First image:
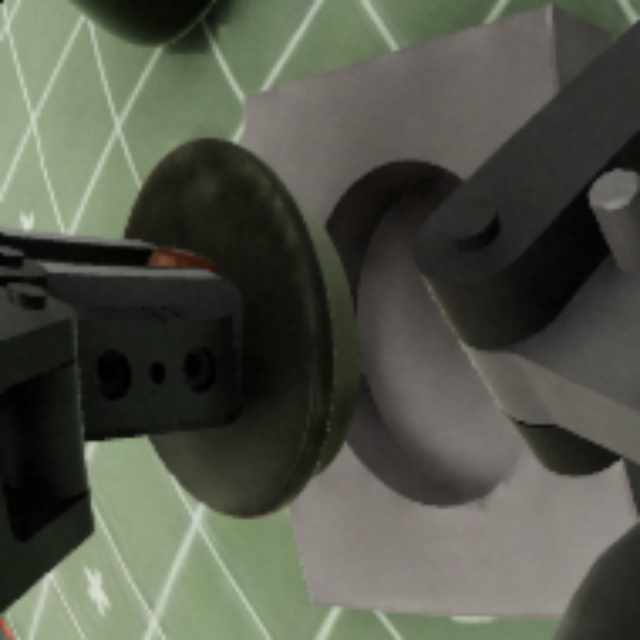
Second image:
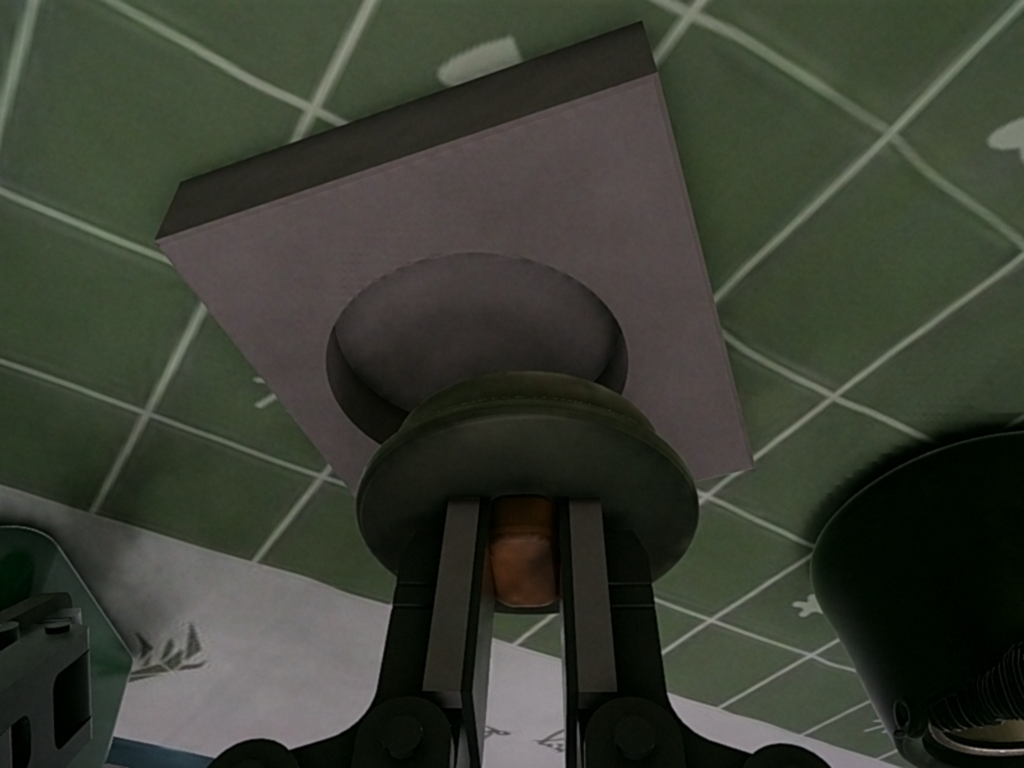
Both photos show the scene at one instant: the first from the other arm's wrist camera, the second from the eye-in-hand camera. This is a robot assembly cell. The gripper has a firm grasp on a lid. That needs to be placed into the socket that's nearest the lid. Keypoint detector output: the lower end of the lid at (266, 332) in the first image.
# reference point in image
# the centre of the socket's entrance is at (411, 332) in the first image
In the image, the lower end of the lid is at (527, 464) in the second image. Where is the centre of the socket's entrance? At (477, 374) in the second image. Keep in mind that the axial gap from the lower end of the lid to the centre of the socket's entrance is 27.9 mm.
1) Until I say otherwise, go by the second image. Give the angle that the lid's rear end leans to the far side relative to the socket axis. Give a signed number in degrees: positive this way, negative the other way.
+1
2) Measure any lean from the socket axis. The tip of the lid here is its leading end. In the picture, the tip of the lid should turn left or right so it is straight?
left
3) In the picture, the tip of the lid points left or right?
right
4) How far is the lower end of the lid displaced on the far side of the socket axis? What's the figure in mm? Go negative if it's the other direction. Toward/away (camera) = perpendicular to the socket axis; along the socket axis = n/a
-4
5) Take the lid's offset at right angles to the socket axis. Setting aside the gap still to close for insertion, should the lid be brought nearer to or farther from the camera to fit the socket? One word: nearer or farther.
farther
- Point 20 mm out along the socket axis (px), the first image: (333, 327)
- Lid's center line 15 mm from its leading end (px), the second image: (526, 532)
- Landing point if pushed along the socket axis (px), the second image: (522, 359)
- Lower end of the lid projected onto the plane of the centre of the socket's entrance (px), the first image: (377, 341)
